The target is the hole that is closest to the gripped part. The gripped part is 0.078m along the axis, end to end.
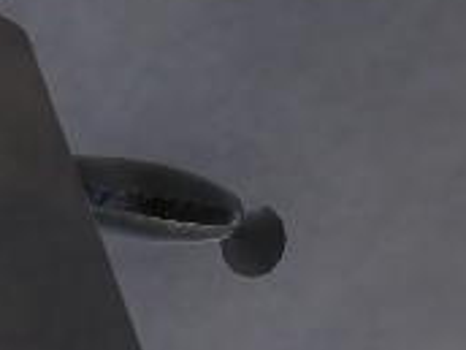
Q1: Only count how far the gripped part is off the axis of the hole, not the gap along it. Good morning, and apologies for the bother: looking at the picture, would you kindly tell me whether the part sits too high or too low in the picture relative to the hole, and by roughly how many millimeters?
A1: Too high, by 1.9 mm

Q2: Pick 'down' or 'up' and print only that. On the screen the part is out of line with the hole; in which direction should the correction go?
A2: down

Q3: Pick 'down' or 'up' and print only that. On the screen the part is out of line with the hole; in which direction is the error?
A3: up

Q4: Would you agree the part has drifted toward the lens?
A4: Yes
